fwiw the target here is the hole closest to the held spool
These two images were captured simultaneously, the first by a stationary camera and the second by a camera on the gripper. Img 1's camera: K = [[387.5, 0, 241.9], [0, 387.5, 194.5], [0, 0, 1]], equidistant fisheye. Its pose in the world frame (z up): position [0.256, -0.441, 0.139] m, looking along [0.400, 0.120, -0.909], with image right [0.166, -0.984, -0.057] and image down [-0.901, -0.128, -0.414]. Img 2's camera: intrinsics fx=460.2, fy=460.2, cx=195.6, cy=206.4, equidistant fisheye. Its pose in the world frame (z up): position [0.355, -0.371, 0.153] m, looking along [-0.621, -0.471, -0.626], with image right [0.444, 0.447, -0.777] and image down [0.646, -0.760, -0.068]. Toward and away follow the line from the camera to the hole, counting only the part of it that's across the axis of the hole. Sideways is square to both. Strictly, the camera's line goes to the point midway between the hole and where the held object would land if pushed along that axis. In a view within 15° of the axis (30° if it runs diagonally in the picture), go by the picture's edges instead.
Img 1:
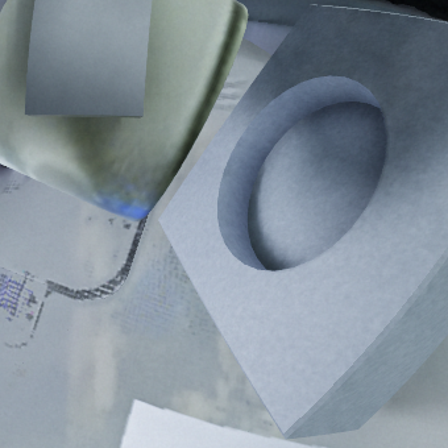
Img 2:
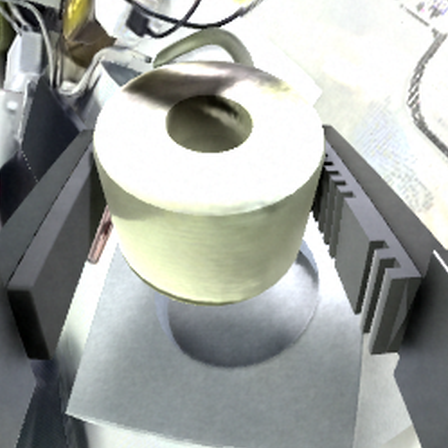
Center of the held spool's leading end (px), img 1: (185, 111)
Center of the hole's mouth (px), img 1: (290, 164)
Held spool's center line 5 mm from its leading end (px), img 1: (160, 98)
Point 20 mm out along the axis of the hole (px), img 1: (222, 117)
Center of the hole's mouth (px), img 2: (234, 285)
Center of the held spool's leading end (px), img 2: (209, 224)
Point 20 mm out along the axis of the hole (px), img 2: (215, 249)
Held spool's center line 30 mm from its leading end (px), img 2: (209, 121)
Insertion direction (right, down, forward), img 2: [0.28, 0.56, 0.78]
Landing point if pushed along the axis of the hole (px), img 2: (235, 275)
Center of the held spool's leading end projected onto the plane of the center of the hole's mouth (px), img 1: (283, 176)

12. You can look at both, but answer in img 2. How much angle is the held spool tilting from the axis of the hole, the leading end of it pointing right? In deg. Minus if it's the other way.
-15

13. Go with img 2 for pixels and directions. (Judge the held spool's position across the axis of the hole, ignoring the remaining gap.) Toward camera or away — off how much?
2.5 mm away from the camera.
